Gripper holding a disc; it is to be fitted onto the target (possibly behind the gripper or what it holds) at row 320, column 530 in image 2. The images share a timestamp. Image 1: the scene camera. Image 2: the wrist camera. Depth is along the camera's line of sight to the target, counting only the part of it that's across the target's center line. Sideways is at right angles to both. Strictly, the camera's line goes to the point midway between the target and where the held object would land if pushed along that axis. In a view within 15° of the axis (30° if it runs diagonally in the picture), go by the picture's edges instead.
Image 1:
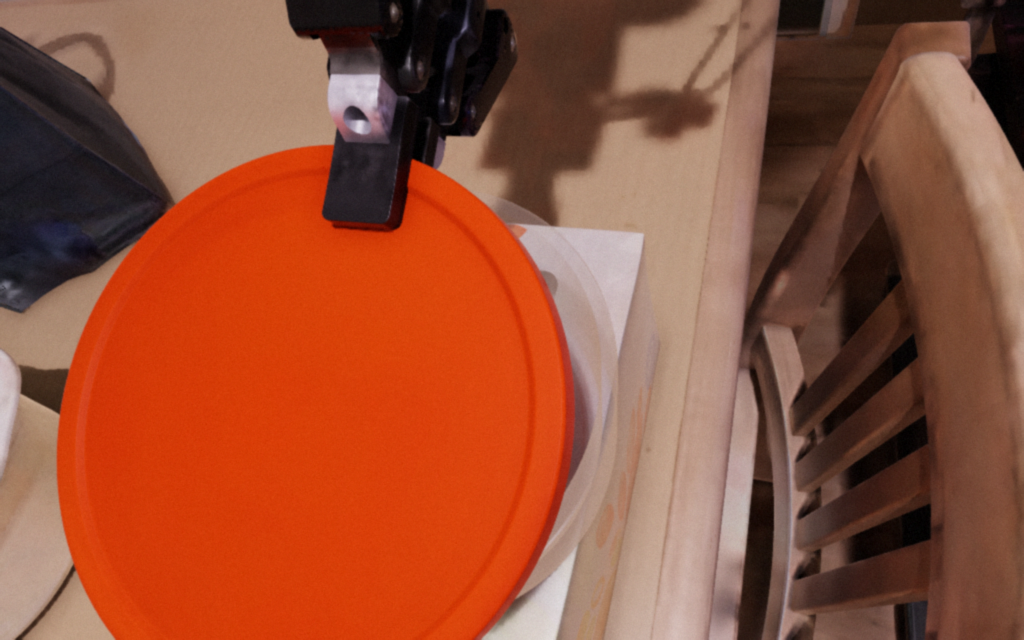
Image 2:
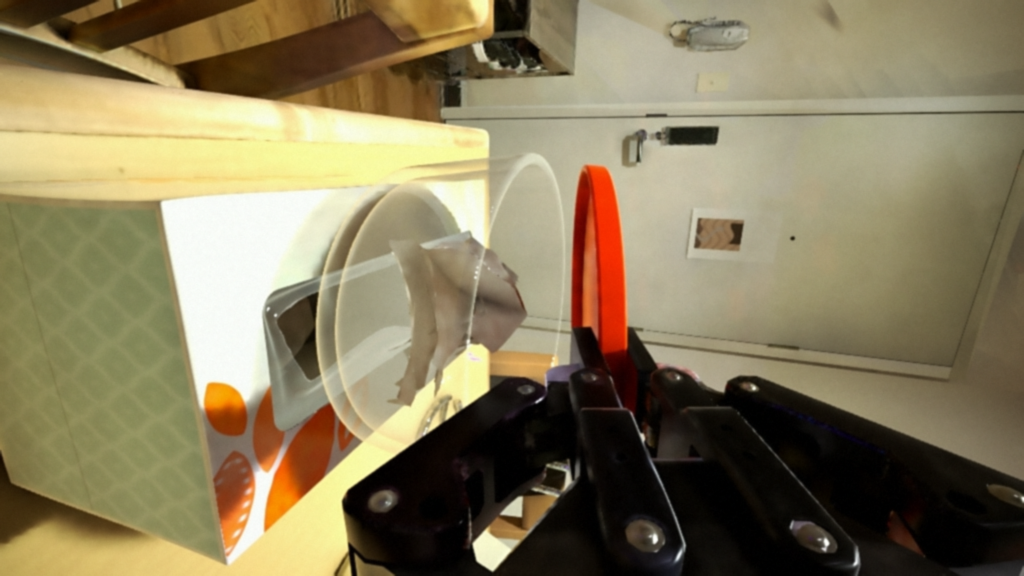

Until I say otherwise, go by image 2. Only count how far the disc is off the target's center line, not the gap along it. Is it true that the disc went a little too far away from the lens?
Yes
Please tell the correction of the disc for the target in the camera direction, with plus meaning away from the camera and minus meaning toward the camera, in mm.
-22 mm
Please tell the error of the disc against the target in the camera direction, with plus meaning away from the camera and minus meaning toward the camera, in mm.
+22 mm
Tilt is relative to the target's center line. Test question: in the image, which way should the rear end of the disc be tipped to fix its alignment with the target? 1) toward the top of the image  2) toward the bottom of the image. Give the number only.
2
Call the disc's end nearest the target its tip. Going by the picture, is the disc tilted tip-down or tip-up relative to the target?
tip-down
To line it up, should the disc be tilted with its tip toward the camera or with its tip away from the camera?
Tilt it 13° with its tip away from the camera.
